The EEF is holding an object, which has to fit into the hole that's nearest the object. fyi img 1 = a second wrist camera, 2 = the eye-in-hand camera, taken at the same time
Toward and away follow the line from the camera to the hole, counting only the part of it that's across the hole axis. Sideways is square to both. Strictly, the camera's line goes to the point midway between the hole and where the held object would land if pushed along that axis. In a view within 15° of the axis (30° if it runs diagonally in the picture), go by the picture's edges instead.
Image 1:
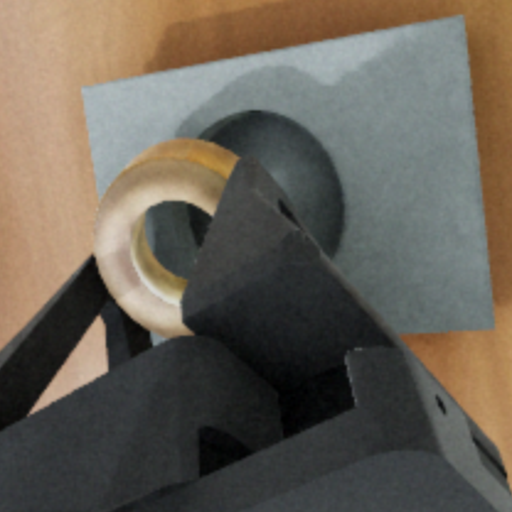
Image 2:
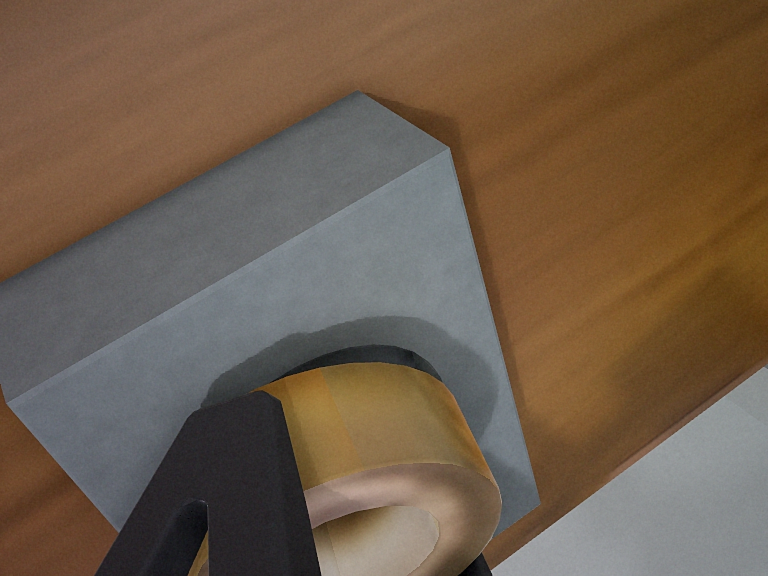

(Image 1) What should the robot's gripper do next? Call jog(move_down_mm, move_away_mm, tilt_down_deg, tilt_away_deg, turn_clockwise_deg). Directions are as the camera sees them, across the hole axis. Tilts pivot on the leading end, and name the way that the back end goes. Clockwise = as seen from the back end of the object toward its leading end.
jog(0.1, -13.7, -15, 3, 0)
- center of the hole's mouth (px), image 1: [254, 209]
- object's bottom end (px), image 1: [191, 231]
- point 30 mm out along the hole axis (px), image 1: [215, 223]
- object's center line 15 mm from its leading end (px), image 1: [177, 254]
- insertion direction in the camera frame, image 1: [0.32, -0.14, 0.93]
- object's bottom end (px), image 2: [316, 458]
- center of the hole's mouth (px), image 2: [327, 457]
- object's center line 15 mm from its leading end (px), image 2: [341, 542]
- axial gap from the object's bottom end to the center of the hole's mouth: 10.7 mm
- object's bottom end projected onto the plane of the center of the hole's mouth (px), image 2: [288, 418]
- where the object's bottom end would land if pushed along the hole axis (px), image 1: [206, 226]
